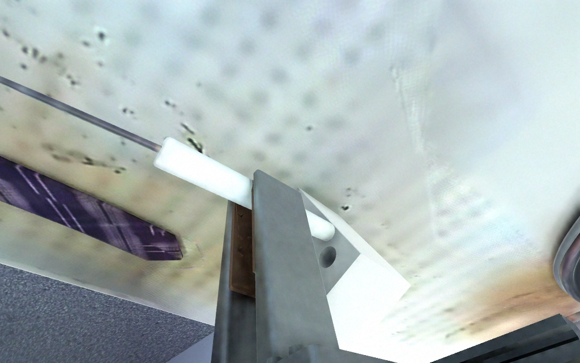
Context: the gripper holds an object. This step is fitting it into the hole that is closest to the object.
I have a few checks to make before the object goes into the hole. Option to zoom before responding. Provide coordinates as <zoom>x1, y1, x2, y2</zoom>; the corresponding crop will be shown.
<zoom>270, 180, 380, 290</zoom>
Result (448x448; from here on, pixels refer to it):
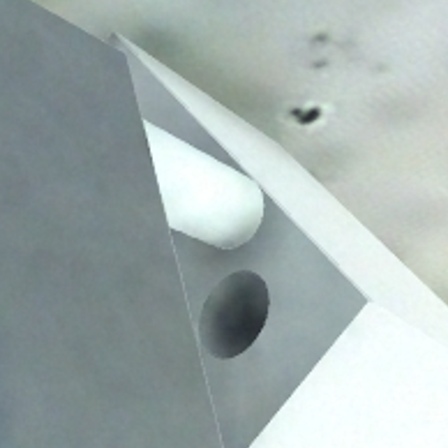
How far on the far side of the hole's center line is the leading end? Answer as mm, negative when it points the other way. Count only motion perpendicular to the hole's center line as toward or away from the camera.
+8
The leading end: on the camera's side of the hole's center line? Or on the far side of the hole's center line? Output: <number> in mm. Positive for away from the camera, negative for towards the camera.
+8
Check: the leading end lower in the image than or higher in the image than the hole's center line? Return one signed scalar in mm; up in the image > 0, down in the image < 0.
+11
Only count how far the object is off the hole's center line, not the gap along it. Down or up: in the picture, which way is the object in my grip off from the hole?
up
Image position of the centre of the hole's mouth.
(233, 314)
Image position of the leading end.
(241, 216)
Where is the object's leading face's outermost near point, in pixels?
(264, 228)
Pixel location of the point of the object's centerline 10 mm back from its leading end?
(188, 191)
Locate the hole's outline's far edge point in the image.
(207, 296)
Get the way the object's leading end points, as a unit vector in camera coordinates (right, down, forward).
[0.76, 0.42, 0.50]
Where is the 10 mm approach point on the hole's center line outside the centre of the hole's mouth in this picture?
(180, 283)
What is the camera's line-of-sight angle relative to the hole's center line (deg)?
48°
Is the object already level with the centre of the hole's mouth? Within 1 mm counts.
Yes
